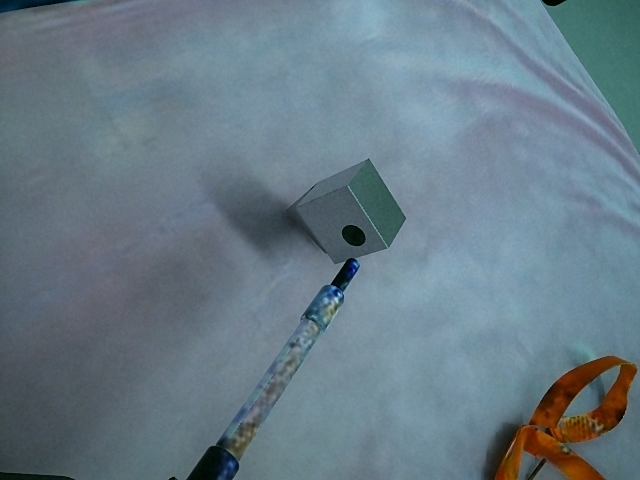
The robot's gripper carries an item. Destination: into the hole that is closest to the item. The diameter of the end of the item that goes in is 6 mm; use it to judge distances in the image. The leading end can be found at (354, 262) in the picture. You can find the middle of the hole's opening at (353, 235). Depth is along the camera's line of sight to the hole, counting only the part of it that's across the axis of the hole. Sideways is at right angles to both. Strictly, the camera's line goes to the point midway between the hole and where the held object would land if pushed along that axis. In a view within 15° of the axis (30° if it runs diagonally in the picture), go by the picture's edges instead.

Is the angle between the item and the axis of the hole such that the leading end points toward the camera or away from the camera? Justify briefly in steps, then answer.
If it were straight, the item would be seen about 45° from end-on
It's seen about 47° from end-on
Its tail end leans 47 - 45 = 2° away from the camera, so its leading end points toward the camera
=> Toward

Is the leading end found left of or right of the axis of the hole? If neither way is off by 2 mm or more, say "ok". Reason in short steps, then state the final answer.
Leading end at (354, 262), hole at (353, 235)
Gap along the axis ≈ 14.6 mm
Pushed straight in, it lands at (367, 242)
Its miss has a component of 15.0 px right
Scale that way ≈ 2.33 px/mm
Offset = 15.0 / 2.33 = 6.4 mm
=> Right
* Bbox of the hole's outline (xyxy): [341, 224, 365, 246]
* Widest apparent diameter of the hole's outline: 26 px
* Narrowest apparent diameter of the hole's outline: 19 px
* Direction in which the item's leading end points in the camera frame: [0.45, -0.58, 0.68]
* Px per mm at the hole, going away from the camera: 1.7
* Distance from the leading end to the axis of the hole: 6.6 mm
